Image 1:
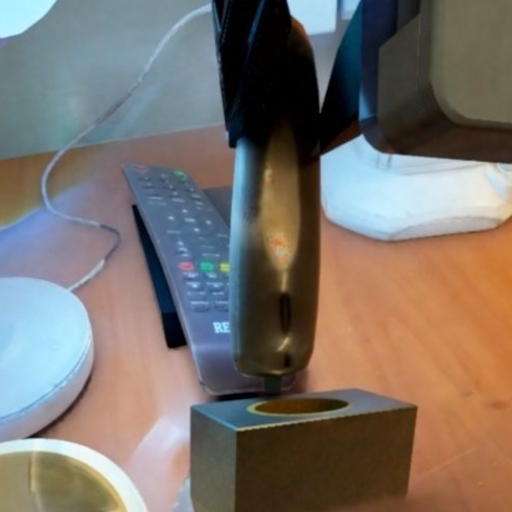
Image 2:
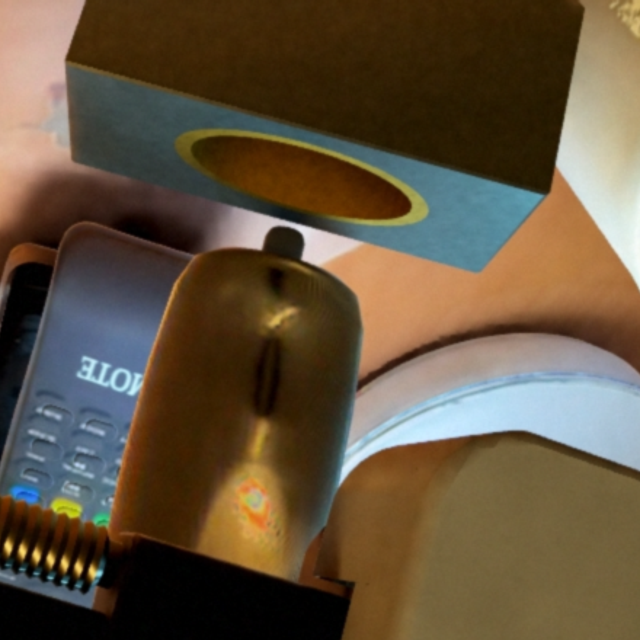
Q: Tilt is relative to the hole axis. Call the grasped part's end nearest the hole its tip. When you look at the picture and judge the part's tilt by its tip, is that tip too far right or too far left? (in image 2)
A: The tip is too far left.
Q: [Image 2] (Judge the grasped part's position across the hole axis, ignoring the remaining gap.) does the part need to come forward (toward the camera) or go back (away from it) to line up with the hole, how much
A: forward, 18.9 mm
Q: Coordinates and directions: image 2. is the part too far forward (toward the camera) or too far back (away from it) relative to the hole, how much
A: too far back, 18.9 mm
